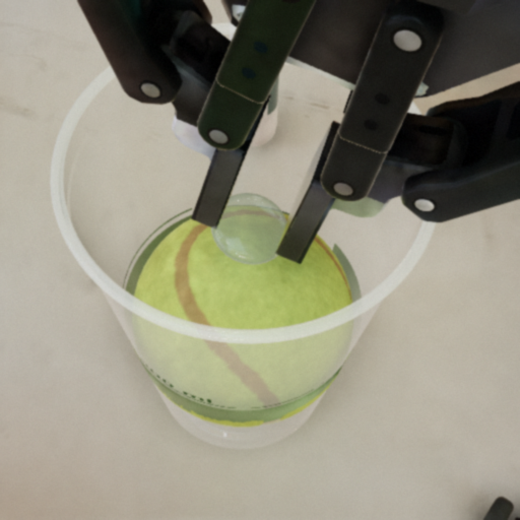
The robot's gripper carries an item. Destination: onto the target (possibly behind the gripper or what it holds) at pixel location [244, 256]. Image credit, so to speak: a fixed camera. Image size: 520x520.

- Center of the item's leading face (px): [247, 233]
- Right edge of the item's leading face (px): [284, 238]
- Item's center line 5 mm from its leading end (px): [251, 224]
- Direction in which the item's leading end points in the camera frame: [-0.22, 0.46, 0.86]
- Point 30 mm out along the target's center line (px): [245, 191]
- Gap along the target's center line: 8 mm
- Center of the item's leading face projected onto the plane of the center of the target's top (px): [247, 250]
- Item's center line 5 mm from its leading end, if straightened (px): [247, 223]

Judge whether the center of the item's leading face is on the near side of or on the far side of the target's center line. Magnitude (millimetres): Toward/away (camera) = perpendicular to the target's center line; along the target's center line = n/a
Far side, 2 mm

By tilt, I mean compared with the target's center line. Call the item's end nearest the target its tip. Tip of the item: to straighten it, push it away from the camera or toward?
Toward

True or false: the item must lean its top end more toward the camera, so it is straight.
False

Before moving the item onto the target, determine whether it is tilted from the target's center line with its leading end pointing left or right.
Left
